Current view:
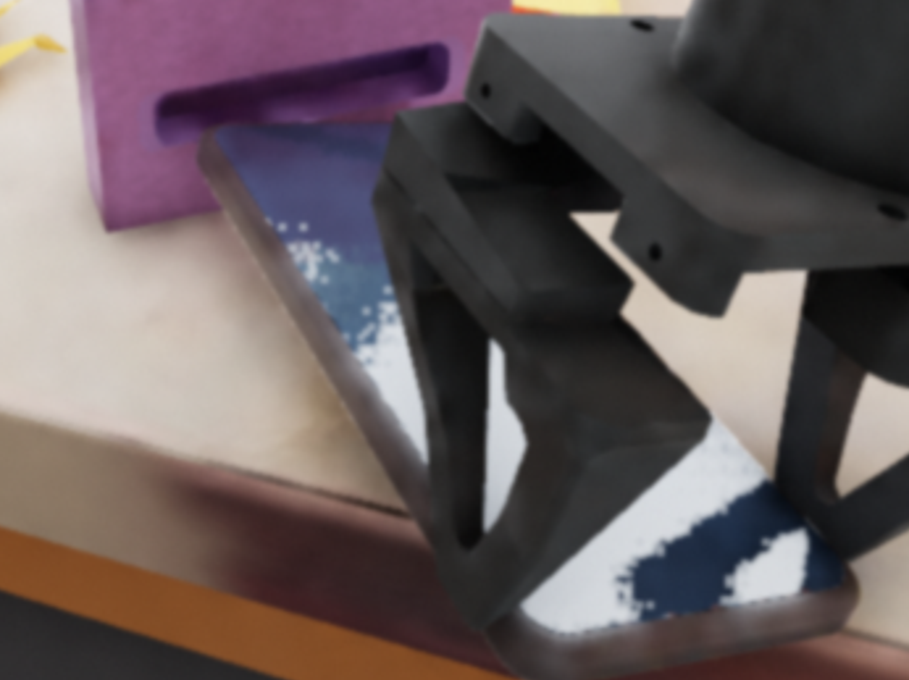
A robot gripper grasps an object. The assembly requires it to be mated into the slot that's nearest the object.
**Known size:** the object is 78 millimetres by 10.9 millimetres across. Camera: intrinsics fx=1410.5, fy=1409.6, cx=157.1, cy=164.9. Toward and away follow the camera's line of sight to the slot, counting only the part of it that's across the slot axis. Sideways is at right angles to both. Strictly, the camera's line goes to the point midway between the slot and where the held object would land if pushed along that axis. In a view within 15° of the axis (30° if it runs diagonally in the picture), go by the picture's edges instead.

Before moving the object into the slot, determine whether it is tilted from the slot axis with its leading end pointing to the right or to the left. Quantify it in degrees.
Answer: 3° left
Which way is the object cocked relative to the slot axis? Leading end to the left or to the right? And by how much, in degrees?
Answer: 3° left
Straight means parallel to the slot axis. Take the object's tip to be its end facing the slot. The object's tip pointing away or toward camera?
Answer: toward
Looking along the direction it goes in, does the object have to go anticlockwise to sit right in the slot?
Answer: Yes
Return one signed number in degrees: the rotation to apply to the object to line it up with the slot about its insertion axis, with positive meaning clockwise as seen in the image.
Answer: -14
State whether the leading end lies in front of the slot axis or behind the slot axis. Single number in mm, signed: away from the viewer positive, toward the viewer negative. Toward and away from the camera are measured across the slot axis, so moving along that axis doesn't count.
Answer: +10.5
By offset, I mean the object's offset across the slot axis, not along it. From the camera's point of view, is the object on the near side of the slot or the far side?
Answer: The far side.
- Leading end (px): [320, 133]
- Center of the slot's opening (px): [304, 93]
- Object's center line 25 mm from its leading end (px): [359, 185]
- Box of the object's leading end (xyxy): [200, 117, 433, 150]
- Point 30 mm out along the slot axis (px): [344, 153]
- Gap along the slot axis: 4.8 mm
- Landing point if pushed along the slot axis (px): [314, 124]
